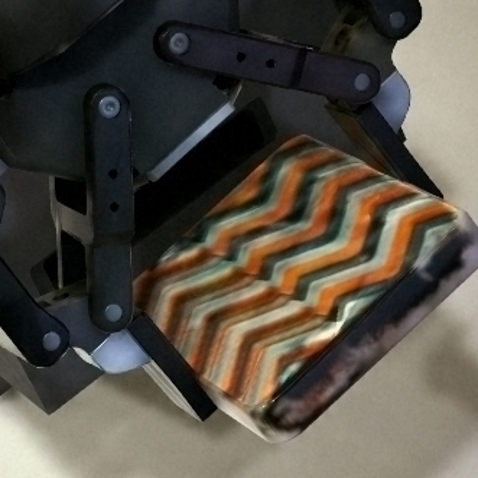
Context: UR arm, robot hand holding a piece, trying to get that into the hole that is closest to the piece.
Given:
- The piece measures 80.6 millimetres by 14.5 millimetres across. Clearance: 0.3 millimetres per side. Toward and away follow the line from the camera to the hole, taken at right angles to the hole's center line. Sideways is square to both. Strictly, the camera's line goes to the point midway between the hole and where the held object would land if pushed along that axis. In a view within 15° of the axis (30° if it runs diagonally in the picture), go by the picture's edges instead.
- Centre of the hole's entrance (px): [155, 202]
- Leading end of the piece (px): [211, 236]
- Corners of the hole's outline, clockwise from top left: [41, 263], [249, 105], [266, 142], [60, 299]
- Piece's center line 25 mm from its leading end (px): [247, 257]
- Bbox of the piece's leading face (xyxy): [103, 134, 316, 339]
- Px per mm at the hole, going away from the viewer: 2.5
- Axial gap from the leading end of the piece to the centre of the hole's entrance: 0.0327 m
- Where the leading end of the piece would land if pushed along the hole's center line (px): [151, 196]
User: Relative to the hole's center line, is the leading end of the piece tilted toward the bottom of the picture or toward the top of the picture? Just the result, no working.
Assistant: Down
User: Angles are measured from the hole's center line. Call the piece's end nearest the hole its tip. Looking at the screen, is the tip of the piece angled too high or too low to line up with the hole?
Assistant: Too low
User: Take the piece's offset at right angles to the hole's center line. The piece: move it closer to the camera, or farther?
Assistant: Farther
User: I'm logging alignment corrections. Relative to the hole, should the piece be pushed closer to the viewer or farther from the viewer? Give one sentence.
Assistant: It should be pushed farther from the viewer.
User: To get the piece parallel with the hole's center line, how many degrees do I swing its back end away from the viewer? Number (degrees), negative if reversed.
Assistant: 12
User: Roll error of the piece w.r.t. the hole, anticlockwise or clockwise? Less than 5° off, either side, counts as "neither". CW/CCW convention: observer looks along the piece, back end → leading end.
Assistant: Anticlockwise
